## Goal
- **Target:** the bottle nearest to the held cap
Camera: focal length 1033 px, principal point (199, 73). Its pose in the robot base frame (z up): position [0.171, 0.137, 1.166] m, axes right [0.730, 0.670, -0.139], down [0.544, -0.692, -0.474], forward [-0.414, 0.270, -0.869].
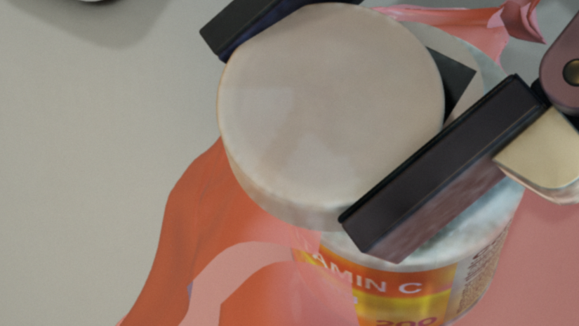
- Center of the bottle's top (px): (403, 88)
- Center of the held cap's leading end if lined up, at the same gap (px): (405, 57)
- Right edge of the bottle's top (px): (484, 88)

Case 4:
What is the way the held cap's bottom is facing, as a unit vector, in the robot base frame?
[0.00, 0.02, -1.00]
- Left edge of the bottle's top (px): (324, 87)
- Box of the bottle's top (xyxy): [324, 21, 482, 159]
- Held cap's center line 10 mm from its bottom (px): (329, 105)

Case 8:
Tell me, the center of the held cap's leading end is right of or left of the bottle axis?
Left

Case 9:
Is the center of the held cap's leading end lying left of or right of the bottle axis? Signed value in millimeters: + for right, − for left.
-13.5

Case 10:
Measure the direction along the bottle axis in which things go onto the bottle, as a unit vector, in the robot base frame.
[0.00, 0.00, -1.00]

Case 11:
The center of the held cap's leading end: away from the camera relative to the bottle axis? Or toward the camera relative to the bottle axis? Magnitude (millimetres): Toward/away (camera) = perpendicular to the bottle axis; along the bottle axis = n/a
15.0 mm toward

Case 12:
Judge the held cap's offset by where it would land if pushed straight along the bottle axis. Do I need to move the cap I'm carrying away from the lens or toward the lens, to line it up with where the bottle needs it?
I need to move it away from the lens.
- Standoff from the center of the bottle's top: 12.2 mm

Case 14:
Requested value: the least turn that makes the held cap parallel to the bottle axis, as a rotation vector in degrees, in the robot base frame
[-1, 0, 0]
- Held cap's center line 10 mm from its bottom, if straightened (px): (329, 104)
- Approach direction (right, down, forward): [0.14, 0.47, 0.87]
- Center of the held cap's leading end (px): (331, 129)

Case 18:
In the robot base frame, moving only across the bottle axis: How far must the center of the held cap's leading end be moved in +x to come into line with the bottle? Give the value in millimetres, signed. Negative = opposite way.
+1.5
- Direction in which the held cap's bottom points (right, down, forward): [0.15, 0.46, 0.87]
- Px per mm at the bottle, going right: 5.2
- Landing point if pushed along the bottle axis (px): (332, 156)
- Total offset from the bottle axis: 20.2 mm
